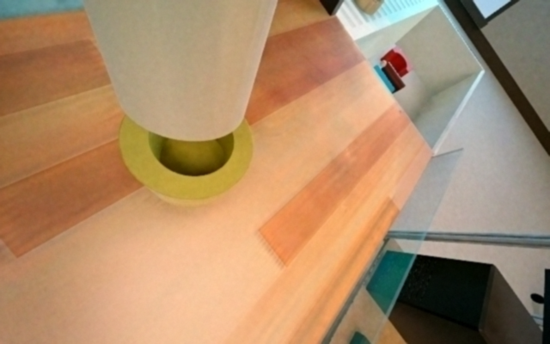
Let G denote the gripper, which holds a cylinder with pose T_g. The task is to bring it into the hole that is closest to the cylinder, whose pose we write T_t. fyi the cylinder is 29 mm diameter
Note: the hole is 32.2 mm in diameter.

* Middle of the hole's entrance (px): (194, 138)
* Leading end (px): (189, 98)
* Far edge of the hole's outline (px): (194, 103)
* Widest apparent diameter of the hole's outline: 86 px
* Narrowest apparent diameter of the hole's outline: 72 px
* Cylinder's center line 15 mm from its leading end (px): (188, 35)
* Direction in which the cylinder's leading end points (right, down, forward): [-0.35, 0.53, 0.77]
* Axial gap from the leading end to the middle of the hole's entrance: 30.6 mm
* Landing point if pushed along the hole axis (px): (190, 144)
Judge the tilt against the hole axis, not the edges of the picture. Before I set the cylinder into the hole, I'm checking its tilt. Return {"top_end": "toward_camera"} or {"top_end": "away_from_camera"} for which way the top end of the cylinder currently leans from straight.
{"top_end": "away_from_camera"}
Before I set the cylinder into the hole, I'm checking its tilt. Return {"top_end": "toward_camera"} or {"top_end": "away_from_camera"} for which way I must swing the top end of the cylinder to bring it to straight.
{"top_end": "toward_camera"}
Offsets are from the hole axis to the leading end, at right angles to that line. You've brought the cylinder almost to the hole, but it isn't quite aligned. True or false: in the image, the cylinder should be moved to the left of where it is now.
False
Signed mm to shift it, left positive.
-1.6 mm
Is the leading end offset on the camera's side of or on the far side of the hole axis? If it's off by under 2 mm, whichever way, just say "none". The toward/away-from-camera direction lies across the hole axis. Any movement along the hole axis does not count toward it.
Camera's side
